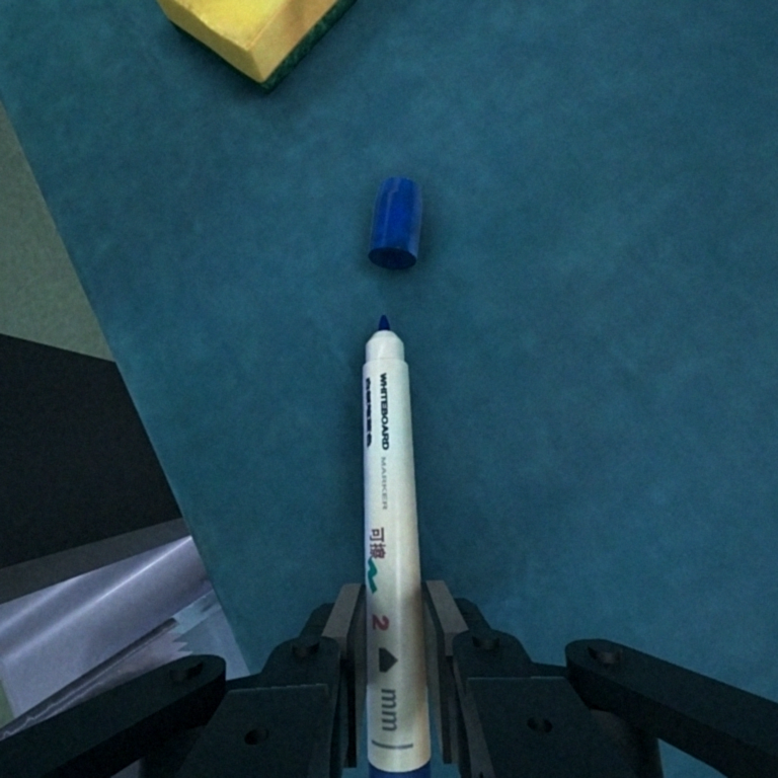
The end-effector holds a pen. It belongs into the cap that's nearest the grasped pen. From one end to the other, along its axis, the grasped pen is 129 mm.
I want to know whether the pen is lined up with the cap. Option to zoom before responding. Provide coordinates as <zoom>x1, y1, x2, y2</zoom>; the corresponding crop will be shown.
<zoom>250, 180, 500, 430</zoom>
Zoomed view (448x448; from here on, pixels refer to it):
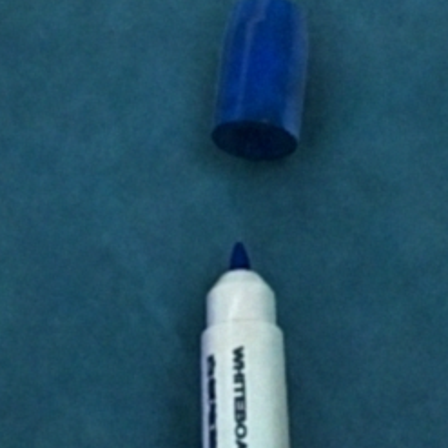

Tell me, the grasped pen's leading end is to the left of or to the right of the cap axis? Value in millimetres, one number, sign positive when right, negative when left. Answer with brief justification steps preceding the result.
Leading end at (238,244), cap at (254,142)
Gap along the axis ≈ 25.6 mm
Pushed straight in, it lands at (252,124)
Its miss has a component of 3.9 px left
Scale that way ≈ 4.72 px/mm
Offset = 3.9 / 4.72 = 0.8 mm
=> -0.8

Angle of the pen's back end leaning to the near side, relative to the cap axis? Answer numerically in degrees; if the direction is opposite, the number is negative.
15

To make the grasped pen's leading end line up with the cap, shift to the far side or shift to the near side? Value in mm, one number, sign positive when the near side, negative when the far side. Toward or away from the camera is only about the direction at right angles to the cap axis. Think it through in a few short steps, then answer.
Leading end at (238,244), cap at (254,142)
Gap along the axis ≈ 25.6 mm
Pushed straight in, it lands at (252,124)
Its miss has a component of 17.7 px to the near side
Scale that way ≈ 2.16 px/mm
Offset = 17.7 / 2.16 = 8.2 mm
=> -8.2

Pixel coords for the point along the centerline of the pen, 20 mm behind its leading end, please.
(242,335)

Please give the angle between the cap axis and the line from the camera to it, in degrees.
65°

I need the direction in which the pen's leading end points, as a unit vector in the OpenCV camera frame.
[-0.04, -0.93, 0.36]

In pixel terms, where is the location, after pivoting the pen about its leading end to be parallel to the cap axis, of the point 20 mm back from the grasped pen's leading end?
(227,342)
